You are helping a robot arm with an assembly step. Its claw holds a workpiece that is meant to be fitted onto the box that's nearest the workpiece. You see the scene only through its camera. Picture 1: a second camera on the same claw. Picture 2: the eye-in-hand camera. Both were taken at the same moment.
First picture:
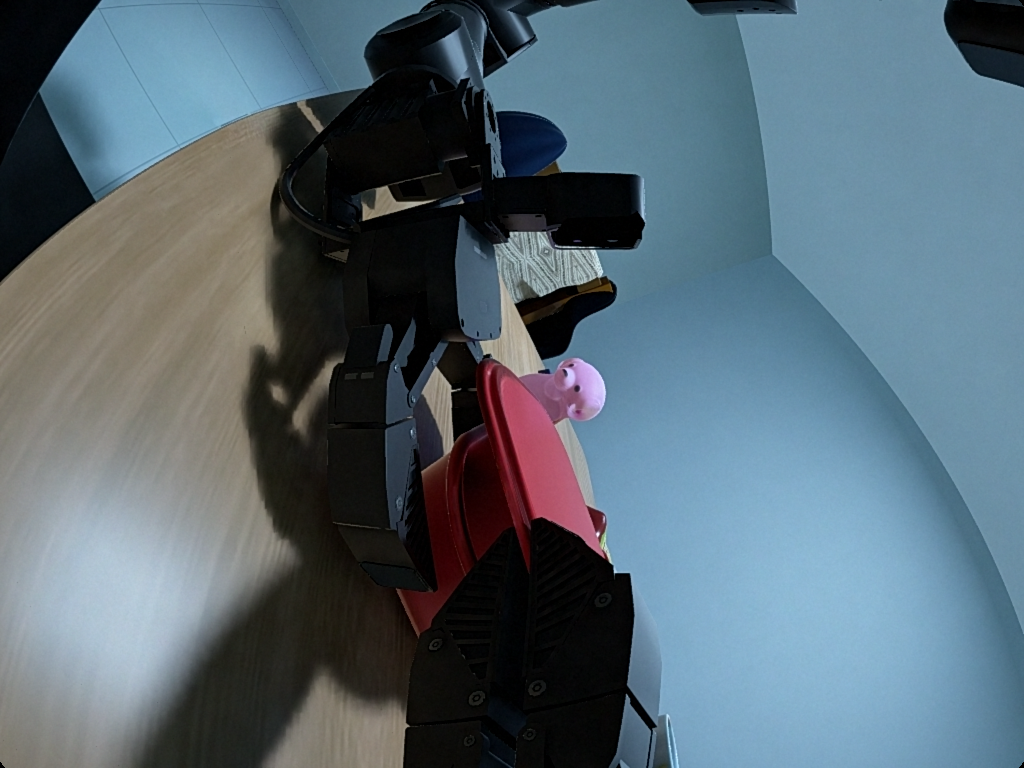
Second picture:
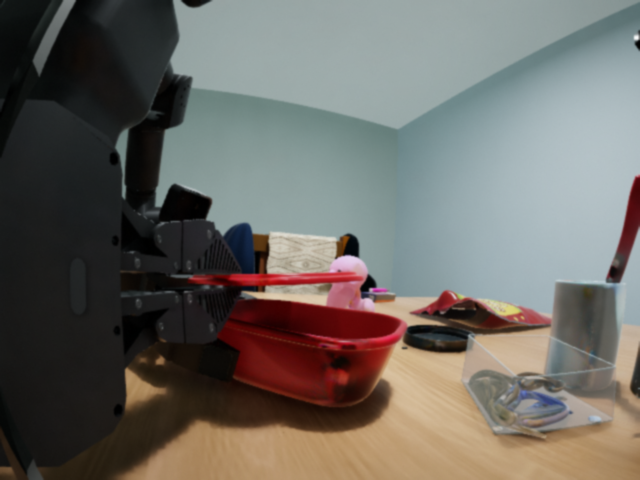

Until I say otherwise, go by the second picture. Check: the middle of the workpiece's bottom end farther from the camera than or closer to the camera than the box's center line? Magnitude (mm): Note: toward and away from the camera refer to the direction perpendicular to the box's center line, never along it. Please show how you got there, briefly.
The second picture: leading end at (267, 282), box at (304, 314)
The first picture: leading end at (553, 512), box at (531, 570)
Let g be the gap along the axis, d the offset away from the second picture's camera, and s the offset to the right in the second picture
s ≈ -32.1 mm
In the second picture it looks 24.1 mm out along the axis: 0.98 g + 0.18 d + 0.01 s = 24.1
In the first picture it looks -24.7 mm across the axis (down is positive): -0.8 d + 0.6 s = -24.7
Solving: g = 23.7 mm, d = 6.8 mm
Answer: farther, 6.8 mm

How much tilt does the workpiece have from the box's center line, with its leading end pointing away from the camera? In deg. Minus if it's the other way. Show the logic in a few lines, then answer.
If it were straight, the workpiece would be seen about 85° from end-on
It's seen about 89° from end-on
Its back end leans 89 - 85 = 4° farther from the camera, so its leading end points closer to the camera
Answer: -4

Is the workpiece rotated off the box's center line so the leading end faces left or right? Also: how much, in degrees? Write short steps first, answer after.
Leading end at (267, 282)
10 mm back along its center line: (267, 270)
If it were straight, that would be at (268, 270)
The difference has a component of 1.2 px left
At about 1.2 px/mm, that's 1.2 / 1.2 = 1.0 mm
Its back end leans asin(1.0 / 10) = 6° that way, so its leading end points right
Answer: right, 6°
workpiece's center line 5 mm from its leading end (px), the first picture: (563, 509)
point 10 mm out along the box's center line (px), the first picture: (548, 566)
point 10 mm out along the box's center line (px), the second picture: (305, 302)
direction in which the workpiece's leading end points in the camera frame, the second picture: [0.03, 0.99, -0.11]
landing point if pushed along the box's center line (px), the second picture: (266, 310)
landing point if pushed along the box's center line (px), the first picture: (507, 524)
